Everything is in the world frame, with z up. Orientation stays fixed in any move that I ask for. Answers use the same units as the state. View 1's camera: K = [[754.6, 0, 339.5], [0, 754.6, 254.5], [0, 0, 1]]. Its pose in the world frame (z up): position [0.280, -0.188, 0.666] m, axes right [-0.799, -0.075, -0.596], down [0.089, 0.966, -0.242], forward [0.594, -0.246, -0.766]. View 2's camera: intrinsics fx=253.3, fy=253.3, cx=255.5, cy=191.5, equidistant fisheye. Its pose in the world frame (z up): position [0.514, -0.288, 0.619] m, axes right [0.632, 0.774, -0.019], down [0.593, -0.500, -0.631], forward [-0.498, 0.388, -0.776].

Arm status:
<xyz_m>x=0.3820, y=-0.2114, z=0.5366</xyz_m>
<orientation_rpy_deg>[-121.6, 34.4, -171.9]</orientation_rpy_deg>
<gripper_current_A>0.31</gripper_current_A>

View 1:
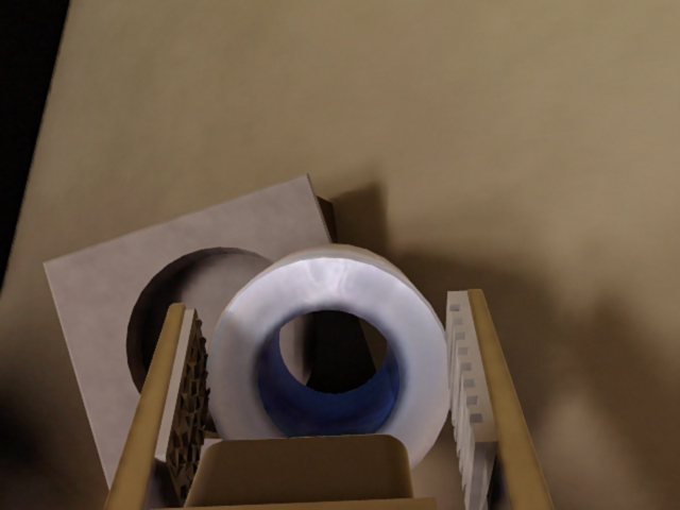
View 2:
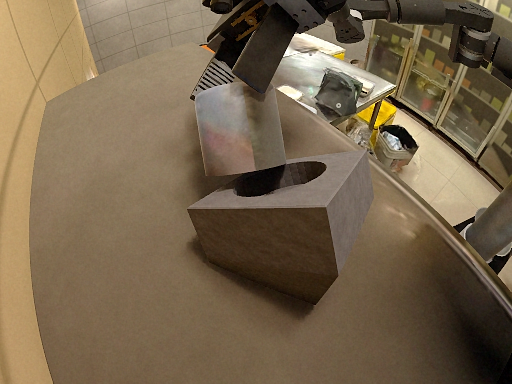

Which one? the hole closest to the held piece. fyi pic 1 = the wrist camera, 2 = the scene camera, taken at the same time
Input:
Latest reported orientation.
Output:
[-121.6, 34.4, -171.9]
